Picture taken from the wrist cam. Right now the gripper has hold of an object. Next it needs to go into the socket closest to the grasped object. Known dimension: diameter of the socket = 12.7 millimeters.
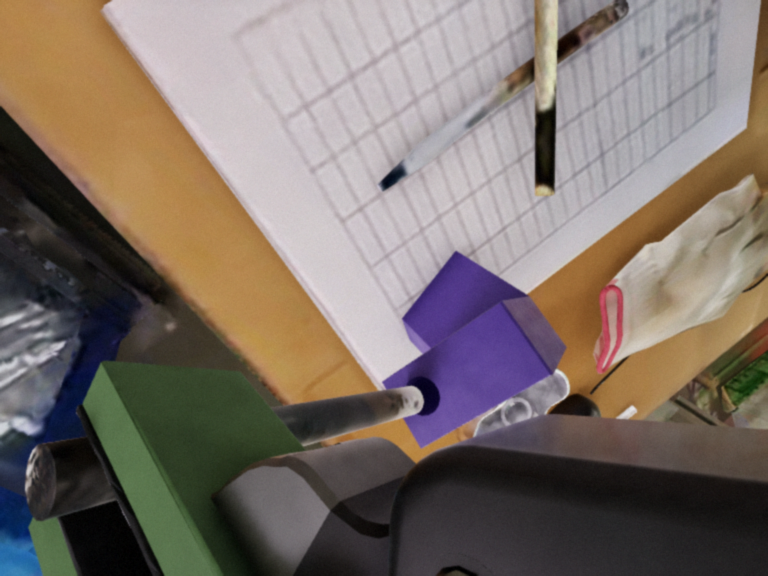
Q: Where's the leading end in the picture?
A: (411,400)
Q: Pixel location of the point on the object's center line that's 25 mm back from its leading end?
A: (369,409)
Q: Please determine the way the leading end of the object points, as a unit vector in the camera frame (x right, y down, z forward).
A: [0.51, 0.12, 0.85]
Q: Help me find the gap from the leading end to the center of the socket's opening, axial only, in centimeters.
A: 0.3
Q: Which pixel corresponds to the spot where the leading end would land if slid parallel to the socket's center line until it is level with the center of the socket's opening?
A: (414,397)
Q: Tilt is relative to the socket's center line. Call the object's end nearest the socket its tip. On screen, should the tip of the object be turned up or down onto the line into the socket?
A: up
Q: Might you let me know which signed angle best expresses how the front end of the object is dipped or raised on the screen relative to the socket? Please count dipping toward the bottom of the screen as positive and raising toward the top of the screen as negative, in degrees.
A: +7°
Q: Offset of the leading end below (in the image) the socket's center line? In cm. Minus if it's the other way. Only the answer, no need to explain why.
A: 0.1
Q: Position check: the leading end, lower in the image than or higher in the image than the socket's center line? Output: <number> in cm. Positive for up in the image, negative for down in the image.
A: -0.1
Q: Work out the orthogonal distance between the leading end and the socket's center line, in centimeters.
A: 0.2
